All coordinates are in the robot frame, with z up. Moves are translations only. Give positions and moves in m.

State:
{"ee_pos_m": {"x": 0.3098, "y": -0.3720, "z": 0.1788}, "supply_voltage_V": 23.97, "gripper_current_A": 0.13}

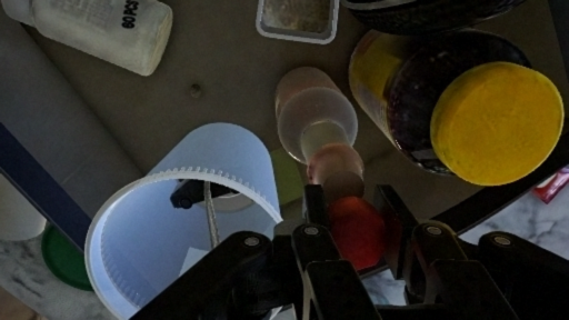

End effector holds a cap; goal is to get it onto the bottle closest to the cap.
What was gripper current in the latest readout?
0.13 A
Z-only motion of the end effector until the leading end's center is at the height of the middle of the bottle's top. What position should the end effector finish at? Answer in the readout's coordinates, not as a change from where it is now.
{"x": 0.3098, "y": -0.3720, "z": 0.1684}
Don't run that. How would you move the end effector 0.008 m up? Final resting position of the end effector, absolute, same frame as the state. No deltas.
{"x": 0.3098, "y": -0.3720, "z": 0.1868}
